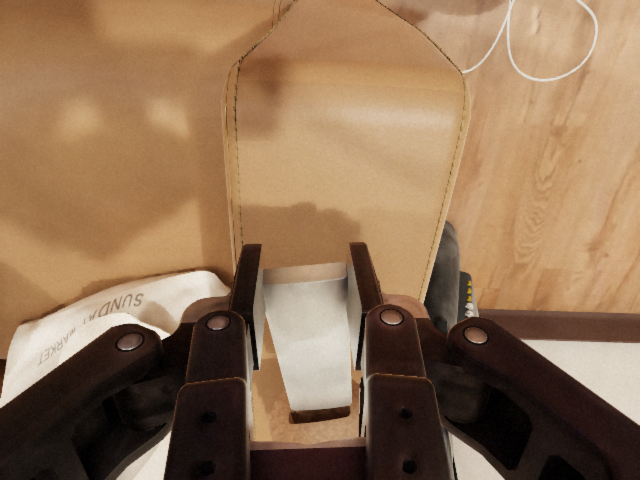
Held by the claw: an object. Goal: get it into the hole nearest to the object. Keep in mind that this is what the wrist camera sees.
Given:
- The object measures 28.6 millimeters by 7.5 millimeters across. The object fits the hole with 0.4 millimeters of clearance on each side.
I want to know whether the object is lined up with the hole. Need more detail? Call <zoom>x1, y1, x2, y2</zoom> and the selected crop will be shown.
<zoom>190, 210, 450, 470</zoom>
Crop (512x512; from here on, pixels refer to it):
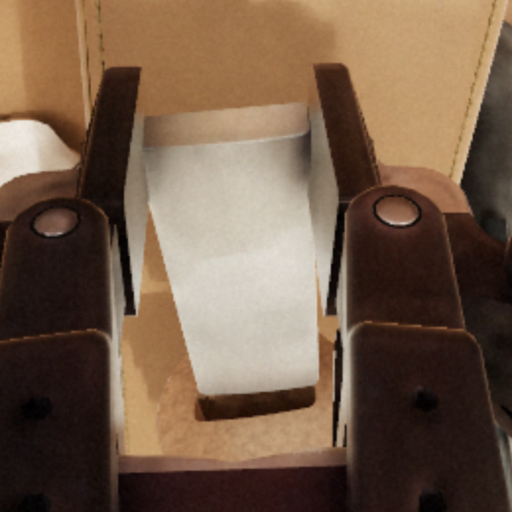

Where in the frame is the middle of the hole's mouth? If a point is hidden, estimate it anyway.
(254, 400)

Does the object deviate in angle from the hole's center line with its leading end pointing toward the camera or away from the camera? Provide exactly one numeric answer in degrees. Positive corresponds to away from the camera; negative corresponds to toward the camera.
13

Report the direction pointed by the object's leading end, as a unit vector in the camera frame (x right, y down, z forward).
[0.07, 0.72, 0.69]

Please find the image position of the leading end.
(258, 377)

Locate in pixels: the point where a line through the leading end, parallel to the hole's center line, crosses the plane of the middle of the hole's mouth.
(262, 390)

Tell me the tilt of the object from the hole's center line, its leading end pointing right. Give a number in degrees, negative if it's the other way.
-4

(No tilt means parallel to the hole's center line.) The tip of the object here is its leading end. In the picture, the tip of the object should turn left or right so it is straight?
right

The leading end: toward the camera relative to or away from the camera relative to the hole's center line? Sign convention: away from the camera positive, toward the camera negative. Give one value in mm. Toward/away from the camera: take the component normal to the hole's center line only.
2

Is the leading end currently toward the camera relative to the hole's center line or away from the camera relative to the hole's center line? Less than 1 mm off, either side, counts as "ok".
away

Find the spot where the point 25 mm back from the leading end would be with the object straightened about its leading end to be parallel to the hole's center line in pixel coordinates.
(236, 307)

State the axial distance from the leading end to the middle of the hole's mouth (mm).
5

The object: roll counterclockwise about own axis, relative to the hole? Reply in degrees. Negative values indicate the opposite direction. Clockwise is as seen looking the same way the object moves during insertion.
1
